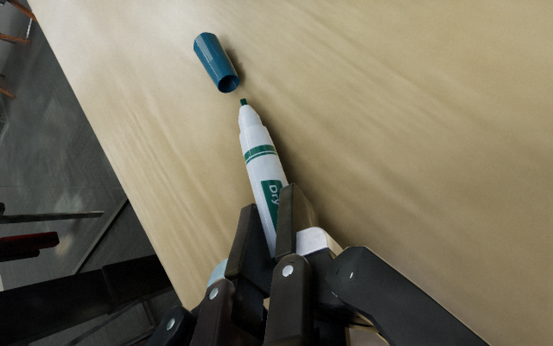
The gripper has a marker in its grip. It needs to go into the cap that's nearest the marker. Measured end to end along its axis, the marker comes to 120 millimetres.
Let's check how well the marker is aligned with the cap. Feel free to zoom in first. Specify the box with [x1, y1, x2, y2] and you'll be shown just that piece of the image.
[200, 60, 300, 160]
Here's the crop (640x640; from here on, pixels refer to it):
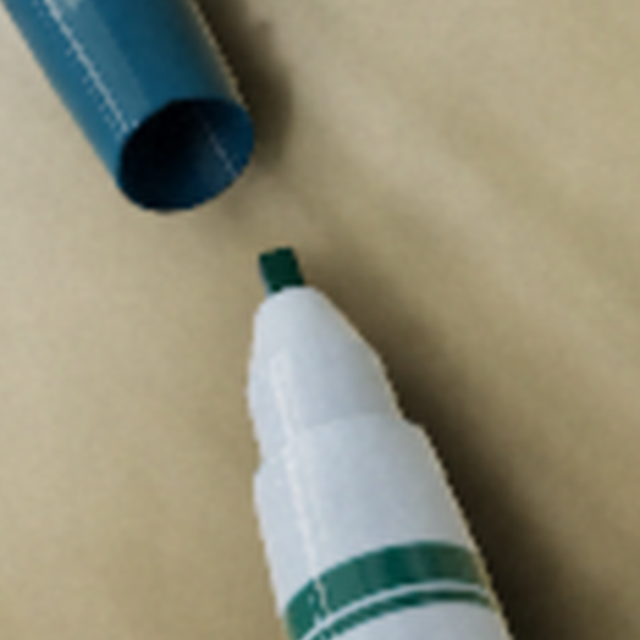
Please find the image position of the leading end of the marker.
(271, 251)
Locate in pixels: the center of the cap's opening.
(186, 155)
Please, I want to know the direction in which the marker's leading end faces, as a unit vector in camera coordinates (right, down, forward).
[-0.30, -0.88, 0.36]
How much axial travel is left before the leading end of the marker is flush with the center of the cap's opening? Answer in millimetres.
11.9 mm
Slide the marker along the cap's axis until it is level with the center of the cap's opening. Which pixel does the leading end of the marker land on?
(218, 160)
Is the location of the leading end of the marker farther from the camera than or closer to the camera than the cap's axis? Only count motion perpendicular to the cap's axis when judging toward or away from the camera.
farther
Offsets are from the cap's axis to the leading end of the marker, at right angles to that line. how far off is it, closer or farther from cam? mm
farther, 2.6 mm
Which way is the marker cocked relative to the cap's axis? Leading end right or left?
right
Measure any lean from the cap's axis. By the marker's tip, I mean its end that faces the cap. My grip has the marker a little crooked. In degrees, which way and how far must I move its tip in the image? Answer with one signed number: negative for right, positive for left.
10°
